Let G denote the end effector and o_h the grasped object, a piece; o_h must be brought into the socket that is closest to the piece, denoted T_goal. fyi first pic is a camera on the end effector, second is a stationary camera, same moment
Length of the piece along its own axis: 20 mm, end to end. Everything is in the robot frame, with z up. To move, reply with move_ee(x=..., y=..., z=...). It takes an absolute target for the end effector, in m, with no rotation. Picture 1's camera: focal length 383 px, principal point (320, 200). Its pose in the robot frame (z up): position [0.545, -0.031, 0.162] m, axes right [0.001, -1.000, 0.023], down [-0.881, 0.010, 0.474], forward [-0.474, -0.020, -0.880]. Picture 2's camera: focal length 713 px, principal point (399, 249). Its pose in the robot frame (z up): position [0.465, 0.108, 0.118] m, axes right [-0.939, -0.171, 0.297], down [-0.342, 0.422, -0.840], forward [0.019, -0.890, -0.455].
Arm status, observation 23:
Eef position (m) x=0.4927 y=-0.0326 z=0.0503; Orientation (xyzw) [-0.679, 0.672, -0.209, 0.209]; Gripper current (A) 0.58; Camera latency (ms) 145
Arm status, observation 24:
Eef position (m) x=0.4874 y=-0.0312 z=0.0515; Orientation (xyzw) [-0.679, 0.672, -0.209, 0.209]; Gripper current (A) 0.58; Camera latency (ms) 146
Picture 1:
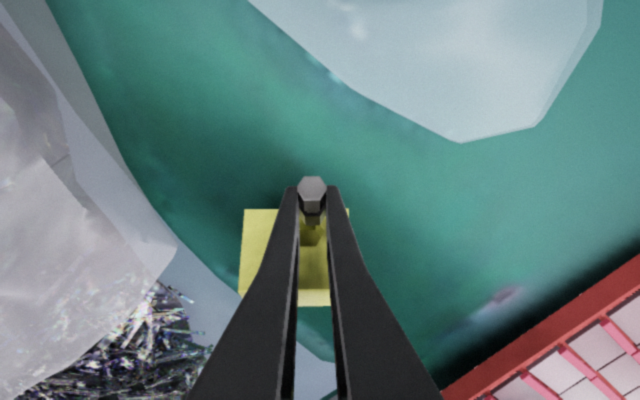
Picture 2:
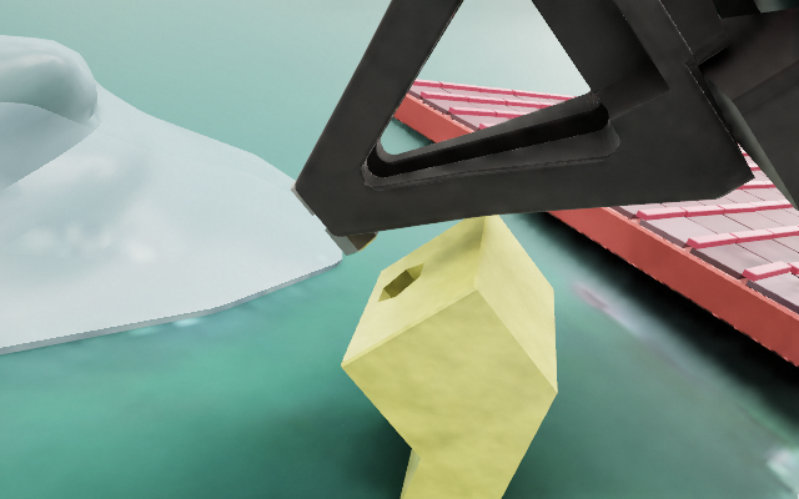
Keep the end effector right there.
move_ee(x=0.4874, y=-0.0312, z=0.0515)

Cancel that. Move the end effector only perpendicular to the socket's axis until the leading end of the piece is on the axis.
move_ee(x=0.4864, y=-0.0290, z=0.0529)
